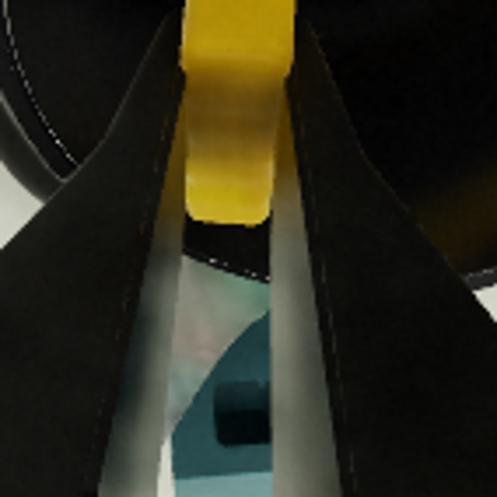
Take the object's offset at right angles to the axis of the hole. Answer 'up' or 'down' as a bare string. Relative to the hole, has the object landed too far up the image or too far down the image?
up
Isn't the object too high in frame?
Yes
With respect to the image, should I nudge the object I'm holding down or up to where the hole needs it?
down
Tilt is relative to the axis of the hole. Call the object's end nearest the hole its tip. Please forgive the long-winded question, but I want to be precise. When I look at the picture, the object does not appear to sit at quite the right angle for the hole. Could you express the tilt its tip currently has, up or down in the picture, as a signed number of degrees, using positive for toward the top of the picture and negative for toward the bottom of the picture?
+3°
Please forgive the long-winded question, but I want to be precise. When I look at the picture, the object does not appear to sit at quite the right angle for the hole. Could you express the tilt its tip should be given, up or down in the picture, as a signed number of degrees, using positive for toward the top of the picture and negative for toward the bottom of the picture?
-3°
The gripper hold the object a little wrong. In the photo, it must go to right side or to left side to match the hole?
Right side
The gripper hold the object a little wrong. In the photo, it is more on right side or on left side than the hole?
Left side
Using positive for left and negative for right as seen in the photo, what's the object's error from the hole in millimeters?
+6.7 mm
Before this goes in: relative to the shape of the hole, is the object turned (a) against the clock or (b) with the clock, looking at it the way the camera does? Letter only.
b
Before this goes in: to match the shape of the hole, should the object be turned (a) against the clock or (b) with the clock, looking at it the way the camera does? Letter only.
a
